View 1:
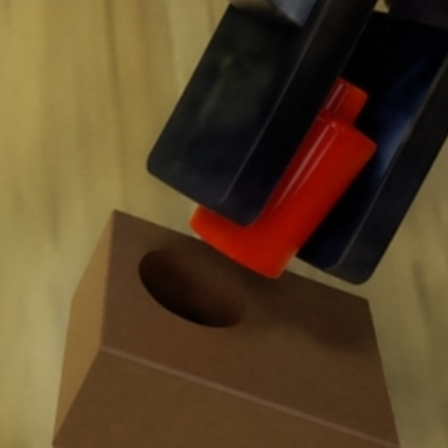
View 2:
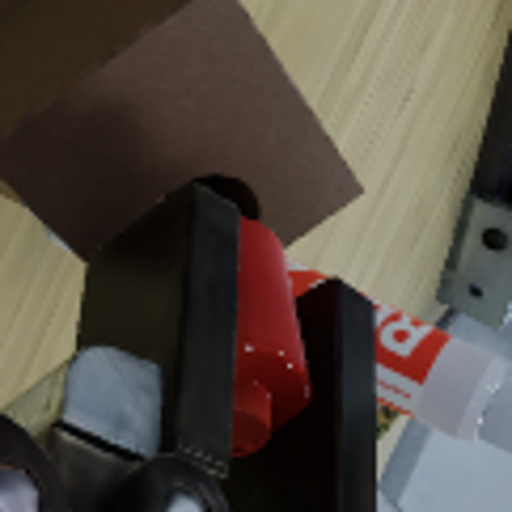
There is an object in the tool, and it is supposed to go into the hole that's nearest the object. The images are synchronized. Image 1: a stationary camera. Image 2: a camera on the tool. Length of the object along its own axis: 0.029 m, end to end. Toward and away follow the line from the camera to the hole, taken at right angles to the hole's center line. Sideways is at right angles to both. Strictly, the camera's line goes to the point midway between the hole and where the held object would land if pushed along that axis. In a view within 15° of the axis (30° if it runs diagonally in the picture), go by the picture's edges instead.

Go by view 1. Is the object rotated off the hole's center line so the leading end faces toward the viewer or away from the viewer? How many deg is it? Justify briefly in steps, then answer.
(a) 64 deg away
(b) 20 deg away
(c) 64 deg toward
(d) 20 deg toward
If it were straight, the object would be seen about 61° from end-on
It's seen about 81° from end-on
Its back end leans 81 - 61 = 20° away from the viewer, so its leading end points toward the viewer
So: d

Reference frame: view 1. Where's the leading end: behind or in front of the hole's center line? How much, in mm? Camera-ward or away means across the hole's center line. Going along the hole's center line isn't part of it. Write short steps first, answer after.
View 1: leading end at [232, 250], hole at [192, 287]
View 2: leading end at [224, 259], hole at [199, 229]
Let g be the gap along the axis, d the offset away from view 1's camera, and s the offset to the right in view 1
s ≈ 2.6 mm
In view 1 it looks 7.5 mm out along the axis: 0.85 g + 0.53 d = 7.5
In view 2 it looks 0.8 mm across the axis (right is positive): -0.99 d + 0.17 s = 0.8
Solving: g = 9.0 mm, d = -0.4 mm
So: 0.4 mm in front

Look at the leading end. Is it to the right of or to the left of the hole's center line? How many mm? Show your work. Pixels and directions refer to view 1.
Leading end at [232, 250], hole at [192, 287]
Gap along the axis ≈ 9.1 mm
Pushed straight in, it lands at [207, 296]
Its miss has a component of 17.1 px to the right
Scale that way ≈ 6.62 px/mm
Offset = 17.1 / 6.62 = 2.6 mm
So: 2.6 mm right

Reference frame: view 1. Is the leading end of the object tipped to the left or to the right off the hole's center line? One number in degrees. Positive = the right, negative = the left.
-4
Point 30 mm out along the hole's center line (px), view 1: [281, 122]
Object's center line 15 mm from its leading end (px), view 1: [288, 162]
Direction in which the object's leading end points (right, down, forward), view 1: [-0.49, 0.82, 0.28]
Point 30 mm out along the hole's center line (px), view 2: [293, 387]
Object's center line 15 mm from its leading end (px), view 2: [228, 346]
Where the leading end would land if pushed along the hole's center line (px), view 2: [198, 215]
